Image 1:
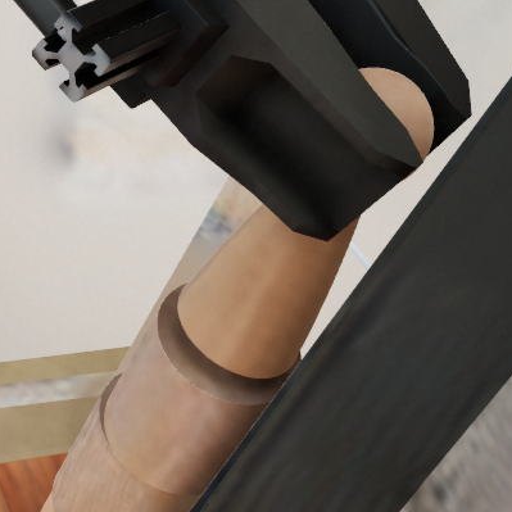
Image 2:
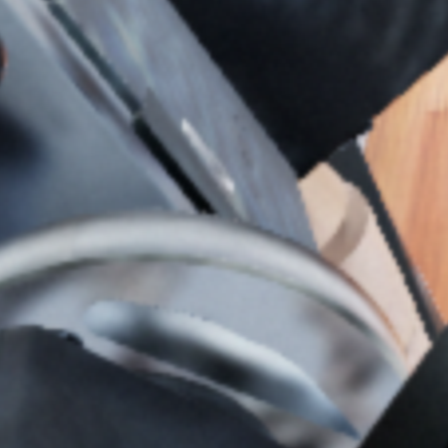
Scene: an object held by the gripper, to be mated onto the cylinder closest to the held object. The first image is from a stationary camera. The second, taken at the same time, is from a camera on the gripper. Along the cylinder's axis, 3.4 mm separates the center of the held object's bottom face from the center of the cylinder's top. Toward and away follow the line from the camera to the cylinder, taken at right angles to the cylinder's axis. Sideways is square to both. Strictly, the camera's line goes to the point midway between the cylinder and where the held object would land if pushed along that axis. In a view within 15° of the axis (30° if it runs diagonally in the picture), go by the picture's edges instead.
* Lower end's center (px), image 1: (236, 328)
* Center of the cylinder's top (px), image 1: (230, 340)
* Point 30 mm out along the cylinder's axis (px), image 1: (294, 235)
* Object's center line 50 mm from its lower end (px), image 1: (370, 131)
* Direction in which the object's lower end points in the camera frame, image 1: [-0.45, 0.71, 0.54]
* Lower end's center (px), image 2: (290, 219)
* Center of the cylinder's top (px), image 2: (297, 231)
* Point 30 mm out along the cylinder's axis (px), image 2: (235, 116)
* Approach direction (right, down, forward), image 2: [0.38, 0.71, 0.59]
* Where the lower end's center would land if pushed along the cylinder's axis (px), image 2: (297, 232)
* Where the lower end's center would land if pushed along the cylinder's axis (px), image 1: (229, 339)
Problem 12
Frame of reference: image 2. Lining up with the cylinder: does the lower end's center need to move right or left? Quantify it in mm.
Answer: Right, 0.1 mm
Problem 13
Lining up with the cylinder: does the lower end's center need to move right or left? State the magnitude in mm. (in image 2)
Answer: Right, 0.1 mm
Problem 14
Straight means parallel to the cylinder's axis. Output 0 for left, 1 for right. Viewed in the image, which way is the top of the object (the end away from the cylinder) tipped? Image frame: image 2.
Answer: 0
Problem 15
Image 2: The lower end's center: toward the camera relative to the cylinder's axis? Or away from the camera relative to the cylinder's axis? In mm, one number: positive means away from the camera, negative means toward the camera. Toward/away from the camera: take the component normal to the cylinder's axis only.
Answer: -0.2
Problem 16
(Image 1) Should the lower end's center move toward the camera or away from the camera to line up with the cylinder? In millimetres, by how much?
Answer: Toward, 0.2 mm
